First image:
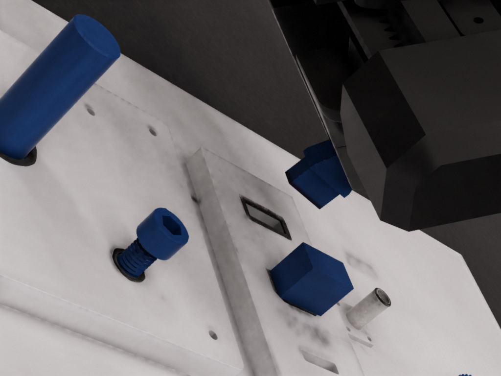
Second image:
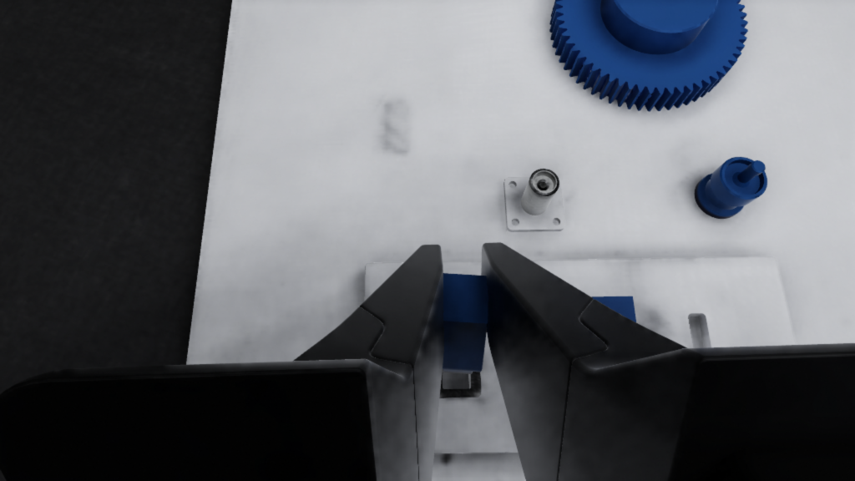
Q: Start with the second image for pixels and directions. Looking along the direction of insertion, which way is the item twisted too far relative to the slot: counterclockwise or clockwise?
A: clockwise

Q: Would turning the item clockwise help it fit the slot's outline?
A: No.

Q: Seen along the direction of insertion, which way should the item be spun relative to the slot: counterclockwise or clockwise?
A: It should be spun counterclockwise.

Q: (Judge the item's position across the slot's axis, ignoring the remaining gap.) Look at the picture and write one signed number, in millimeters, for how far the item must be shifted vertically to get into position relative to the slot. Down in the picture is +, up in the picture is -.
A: +2 mm

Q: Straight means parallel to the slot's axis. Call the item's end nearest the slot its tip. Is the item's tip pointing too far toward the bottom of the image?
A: Yes

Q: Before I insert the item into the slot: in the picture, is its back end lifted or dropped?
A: Lifted

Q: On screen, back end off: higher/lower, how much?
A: Higher, 7°

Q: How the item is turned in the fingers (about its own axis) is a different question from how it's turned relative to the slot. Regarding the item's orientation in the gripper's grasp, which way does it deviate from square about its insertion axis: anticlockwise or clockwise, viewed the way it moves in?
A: Clockwise
